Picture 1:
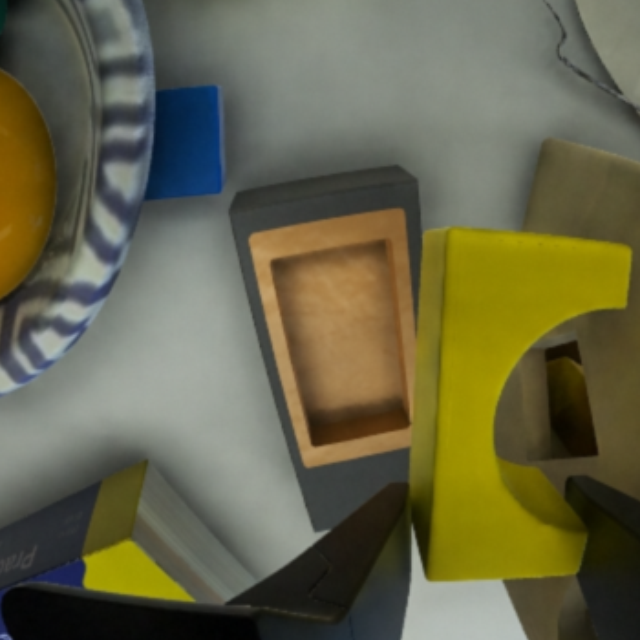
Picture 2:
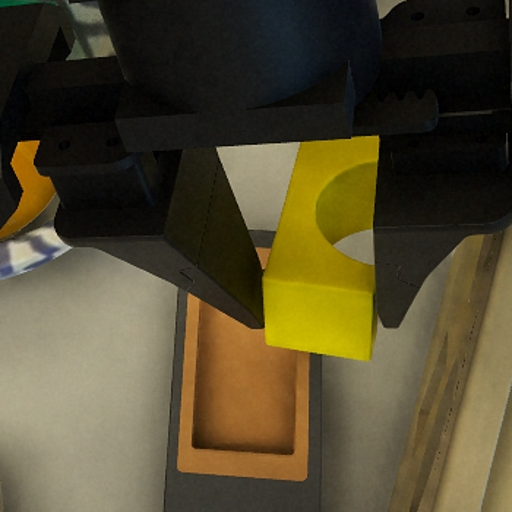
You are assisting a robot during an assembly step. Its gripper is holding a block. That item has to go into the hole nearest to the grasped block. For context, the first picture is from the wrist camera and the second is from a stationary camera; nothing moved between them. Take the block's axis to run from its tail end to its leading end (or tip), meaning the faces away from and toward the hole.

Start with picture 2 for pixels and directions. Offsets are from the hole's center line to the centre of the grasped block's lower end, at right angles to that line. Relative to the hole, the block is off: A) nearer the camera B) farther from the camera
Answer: B
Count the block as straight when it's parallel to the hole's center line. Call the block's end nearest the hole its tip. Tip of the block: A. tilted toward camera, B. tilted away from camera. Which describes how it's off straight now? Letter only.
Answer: A
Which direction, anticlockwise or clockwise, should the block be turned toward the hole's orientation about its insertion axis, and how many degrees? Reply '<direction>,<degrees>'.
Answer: anticlockwise,11
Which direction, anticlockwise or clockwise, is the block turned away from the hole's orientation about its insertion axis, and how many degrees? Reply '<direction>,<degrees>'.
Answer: clockwise,11
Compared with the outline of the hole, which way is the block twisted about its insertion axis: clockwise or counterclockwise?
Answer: It's twisted clockwise.
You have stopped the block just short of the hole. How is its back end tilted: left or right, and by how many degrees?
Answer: Left, 7°
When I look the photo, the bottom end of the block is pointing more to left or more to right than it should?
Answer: right
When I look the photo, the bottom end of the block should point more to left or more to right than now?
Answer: left
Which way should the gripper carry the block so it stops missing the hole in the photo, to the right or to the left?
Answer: It should carry it to the left.
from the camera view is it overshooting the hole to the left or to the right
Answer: to the right
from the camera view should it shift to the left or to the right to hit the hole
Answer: to the left
